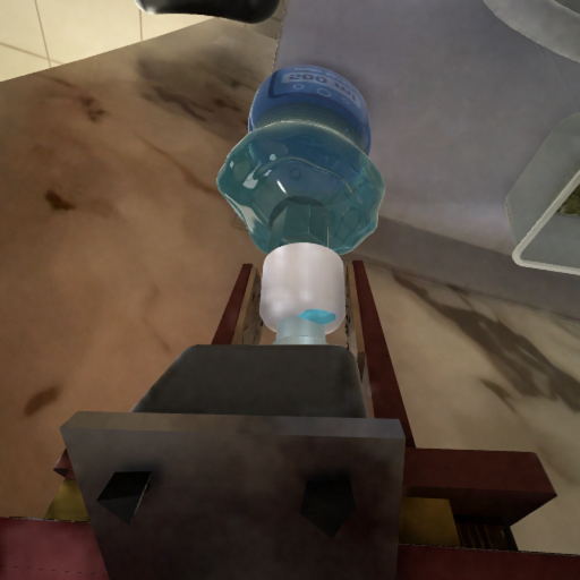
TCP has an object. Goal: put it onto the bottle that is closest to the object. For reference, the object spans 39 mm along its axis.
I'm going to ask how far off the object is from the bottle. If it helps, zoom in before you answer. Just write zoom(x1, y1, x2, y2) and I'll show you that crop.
zoom(200, 170, 410, 380)
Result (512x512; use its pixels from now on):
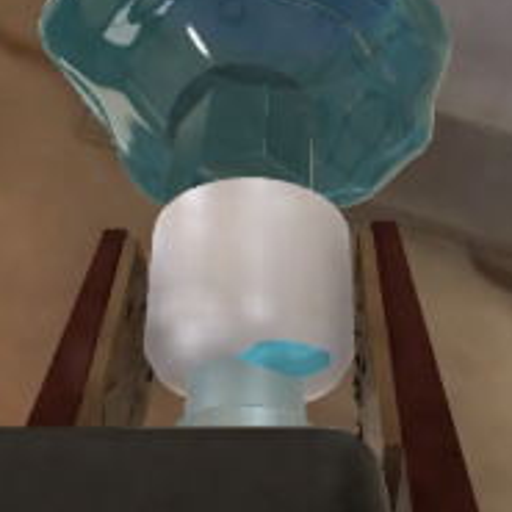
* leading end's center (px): [250, 241]
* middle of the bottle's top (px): [240, 212]
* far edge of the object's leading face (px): [244, 293]
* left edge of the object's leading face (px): [153, 237]
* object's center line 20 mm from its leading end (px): [248, 353]
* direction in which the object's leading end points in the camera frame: [0.04, -0.85, 0.53]
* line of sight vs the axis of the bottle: 38.8°
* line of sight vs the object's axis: 54.1°
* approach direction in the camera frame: [0.08, -0.70, 0.71]
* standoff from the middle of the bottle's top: 7.5 mm
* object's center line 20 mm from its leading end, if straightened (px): [243, 334]
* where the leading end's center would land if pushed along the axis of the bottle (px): [252, 212]
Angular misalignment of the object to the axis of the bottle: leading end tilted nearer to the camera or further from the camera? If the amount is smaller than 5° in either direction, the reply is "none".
nearer
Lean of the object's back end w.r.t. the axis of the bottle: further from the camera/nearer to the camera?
further
